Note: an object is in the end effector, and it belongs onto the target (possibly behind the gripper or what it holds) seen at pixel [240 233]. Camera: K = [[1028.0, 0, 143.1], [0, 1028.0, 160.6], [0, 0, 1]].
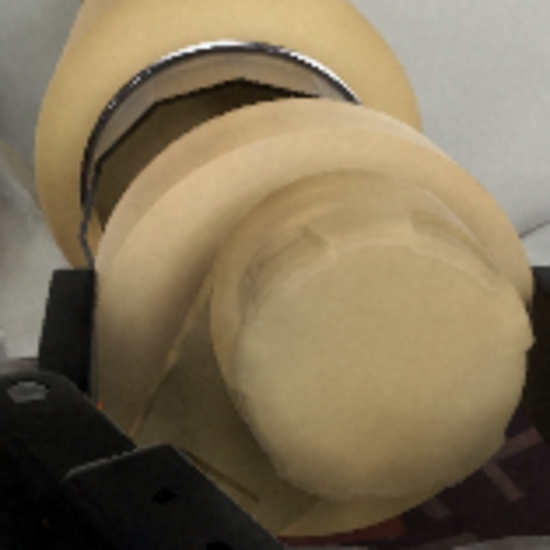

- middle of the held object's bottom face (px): (291, 293)
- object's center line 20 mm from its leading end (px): (315, 347)
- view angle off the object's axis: 27°
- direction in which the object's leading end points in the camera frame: [-0.05, -0.29, 0.95]
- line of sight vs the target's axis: 24°
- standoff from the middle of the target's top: 26 mm
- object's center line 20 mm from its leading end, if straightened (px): (306, 351)
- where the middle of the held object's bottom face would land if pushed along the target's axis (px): (276, 233)
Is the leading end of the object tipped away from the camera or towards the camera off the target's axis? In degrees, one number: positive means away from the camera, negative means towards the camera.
1
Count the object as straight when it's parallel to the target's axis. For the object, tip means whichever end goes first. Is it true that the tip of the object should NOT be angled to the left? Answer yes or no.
yes
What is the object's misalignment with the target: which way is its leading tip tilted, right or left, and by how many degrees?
Left, 4 degrees
